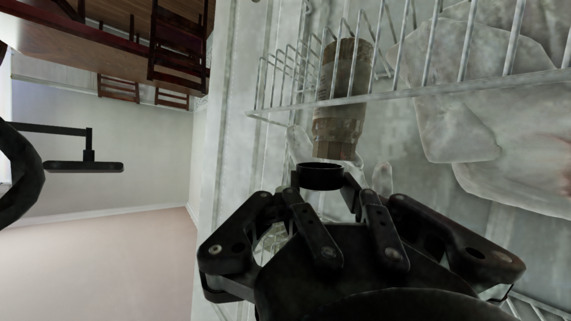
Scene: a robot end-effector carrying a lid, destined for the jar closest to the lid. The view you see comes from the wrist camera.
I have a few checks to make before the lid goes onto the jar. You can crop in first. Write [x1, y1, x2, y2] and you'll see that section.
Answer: [240, 110, 360, 230]
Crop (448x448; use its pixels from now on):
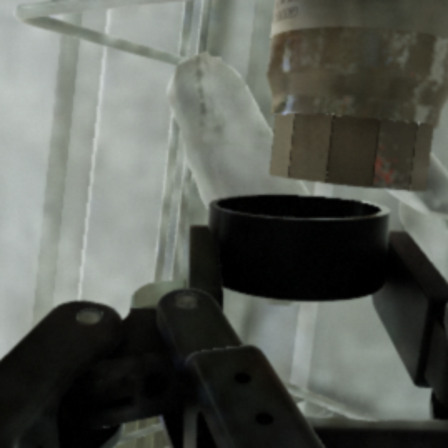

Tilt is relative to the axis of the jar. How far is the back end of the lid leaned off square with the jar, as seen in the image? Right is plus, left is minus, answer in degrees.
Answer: 4°

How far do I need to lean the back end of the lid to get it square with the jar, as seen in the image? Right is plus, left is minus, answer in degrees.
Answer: -4°

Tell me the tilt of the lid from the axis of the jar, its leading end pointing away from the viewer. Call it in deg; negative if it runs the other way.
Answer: -4

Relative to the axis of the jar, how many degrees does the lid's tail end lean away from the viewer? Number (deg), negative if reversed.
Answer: 4
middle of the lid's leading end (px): [296, 205]
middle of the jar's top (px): [344, 183]
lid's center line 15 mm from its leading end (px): [294, 263]
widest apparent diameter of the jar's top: 155 px
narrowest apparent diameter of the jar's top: 6 px
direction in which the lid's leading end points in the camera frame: [0.01, -0.99, -0.12]
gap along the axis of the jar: 7 mm
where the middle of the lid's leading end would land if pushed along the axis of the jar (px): [300, 179]
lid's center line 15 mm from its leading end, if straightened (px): [290, 263]
